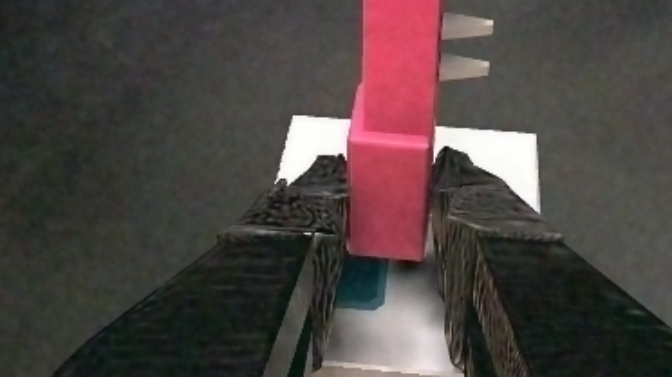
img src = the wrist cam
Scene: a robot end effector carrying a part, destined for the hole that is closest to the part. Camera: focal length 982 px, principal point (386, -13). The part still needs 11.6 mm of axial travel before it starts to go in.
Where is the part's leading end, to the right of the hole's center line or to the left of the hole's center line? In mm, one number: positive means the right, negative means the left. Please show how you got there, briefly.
Leading end at (390, 228), hole at (334, 256)
Gap along the axis ≈ 11.6 mm
Pushed straight in, it lands at (388, 277)
Its miss has a component of 54.3 px to the right
Scale that way ≈ 6.03 px/mm
Offset = 54.3 / 6.03 = 9.0 mm
Answer: +9.0

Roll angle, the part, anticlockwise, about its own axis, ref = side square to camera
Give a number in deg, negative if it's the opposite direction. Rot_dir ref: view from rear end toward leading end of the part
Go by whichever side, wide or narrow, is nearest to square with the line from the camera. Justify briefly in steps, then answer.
Across its leading end, its midline runs from (352, 224) to (428, 231)
Square to the camera, that would run from (352, 226) to (428, 229)
So it's rolled about 5° clockwise
Answer: -5

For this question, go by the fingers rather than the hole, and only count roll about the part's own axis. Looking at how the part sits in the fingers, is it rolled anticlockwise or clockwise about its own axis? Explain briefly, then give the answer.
Across its leading end, its midline runs from (352, 224) to (428, 231)
Square in the fingers, that would run from (352, 227) to (428, 229)
So it's rolled about 5° clockwise
Answer: clockwise

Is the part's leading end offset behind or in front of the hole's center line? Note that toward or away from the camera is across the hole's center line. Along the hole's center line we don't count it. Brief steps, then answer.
Leading end at (390, 228), hole at (334, 256)
Gap along the axis ≈ 11.6 mm
Pushed straight in, it lands at (388, 277)
Its miss has a component of 21.1 px toward the viewer
Scale that way ≈ 4.77 px/mm
Offset = 21.1 / 4.77 = 4.4 mm
Answer: in front

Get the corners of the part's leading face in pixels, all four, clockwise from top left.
(358, 193), (431, 199), (425, 266), (346, 258)

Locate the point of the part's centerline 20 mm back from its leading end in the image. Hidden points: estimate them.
(393, 131)

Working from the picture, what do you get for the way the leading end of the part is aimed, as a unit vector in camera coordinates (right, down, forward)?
[-0.02, 0.84, 0.54]

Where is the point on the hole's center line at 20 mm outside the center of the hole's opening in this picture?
(333, 169)

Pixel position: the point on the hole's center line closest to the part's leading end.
(333, 207)
